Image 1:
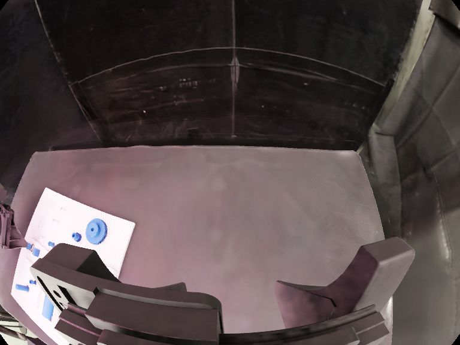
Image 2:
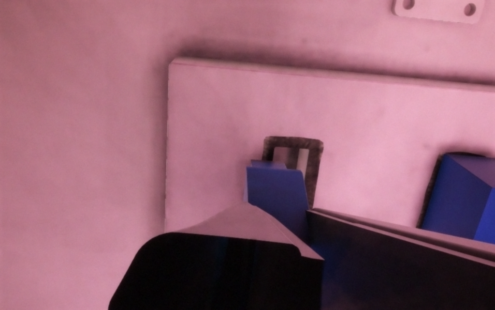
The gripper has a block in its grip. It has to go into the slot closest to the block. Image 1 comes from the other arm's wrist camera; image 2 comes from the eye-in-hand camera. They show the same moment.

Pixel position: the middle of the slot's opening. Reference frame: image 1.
(32, 247)
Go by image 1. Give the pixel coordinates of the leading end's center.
(30, 247)
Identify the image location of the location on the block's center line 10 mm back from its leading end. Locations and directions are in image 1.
(28, 246)
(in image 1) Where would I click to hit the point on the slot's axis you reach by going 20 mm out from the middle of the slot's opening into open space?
(27, 245)
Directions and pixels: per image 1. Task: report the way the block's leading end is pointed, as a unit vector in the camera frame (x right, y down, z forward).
[-0.02, 0.64, 0.77]
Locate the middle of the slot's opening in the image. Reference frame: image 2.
(286, 191)
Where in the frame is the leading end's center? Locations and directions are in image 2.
(262, 204)
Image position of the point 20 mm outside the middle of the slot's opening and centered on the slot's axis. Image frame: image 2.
(302, 247)
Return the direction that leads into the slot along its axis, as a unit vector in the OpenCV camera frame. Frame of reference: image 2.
[-0.04, -0.36, 0.93]
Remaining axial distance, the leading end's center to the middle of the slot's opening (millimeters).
3 mm
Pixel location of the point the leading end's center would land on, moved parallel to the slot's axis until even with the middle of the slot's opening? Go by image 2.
(261, 197)
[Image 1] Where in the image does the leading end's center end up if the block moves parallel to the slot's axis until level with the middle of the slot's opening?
(31, 247)
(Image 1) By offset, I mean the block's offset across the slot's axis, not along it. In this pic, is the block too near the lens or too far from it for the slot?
Too far
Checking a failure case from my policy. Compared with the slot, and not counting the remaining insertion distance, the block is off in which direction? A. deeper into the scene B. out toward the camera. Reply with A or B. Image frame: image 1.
A
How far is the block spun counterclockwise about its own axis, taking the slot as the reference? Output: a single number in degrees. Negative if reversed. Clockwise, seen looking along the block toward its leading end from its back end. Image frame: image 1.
0
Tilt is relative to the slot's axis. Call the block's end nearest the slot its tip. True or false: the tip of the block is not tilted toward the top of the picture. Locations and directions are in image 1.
True
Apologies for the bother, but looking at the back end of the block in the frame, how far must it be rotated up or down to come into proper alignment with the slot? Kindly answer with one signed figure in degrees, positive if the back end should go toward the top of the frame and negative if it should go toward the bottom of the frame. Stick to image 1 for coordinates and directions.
-7°
